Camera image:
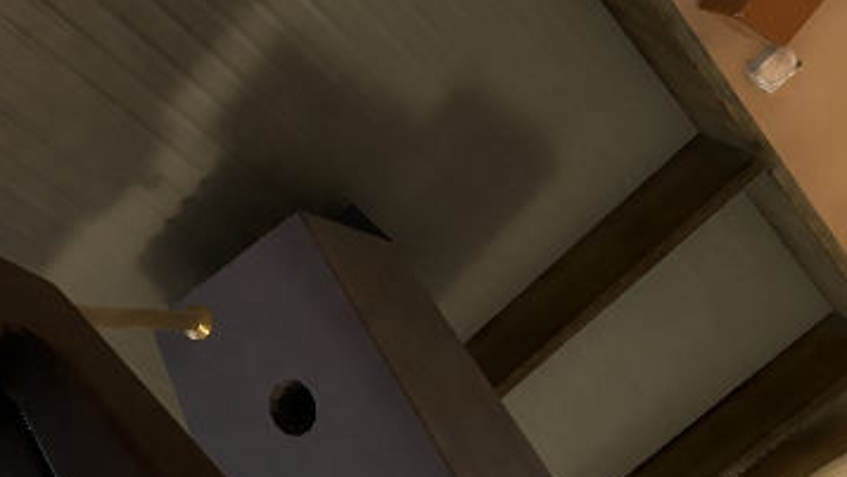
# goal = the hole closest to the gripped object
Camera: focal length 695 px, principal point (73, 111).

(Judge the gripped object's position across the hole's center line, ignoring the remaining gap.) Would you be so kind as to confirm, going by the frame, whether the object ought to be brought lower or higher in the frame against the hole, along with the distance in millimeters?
Lower, 9.9 mm

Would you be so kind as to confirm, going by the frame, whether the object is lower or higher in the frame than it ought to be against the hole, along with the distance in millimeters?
Higher, 9.9 mm

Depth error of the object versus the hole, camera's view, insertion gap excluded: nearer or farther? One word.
farther

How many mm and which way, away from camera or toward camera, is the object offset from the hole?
8.0 mm away from the camera.

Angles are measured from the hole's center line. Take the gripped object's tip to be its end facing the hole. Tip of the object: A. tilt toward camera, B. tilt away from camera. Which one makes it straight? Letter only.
A

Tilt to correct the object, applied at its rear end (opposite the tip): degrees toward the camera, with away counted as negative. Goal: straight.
-8°

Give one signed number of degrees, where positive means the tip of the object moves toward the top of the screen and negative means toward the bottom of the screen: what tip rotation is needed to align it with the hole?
-4
